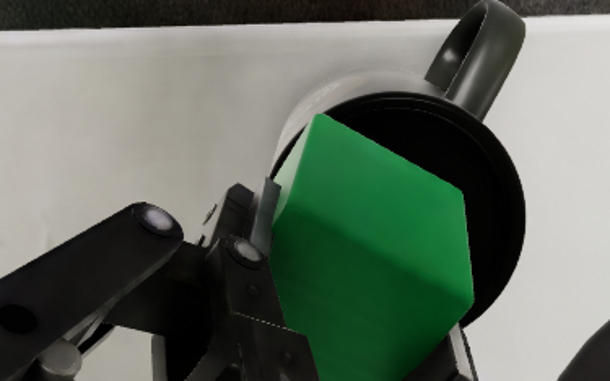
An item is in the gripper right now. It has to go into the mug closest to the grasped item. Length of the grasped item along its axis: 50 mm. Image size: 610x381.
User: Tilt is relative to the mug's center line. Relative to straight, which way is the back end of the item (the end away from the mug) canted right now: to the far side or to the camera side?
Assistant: Far side

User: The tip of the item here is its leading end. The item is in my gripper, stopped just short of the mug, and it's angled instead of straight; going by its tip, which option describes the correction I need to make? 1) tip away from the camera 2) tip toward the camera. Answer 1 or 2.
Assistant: 1

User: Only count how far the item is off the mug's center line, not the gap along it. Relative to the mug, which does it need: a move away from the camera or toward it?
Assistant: away

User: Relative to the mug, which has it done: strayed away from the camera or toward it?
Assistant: toward

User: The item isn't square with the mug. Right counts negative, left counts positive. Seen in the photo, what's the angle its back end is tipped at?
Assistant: 10°

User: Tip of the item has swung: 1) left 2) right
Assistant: 2

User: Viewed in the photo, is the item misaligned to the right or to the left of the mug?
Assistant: Left

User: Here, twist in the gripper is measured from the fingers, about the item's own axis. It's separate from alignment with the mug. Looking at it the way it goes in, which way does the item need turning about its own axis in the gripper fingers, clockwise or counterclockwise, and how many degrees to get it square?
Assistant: 6° clockwise
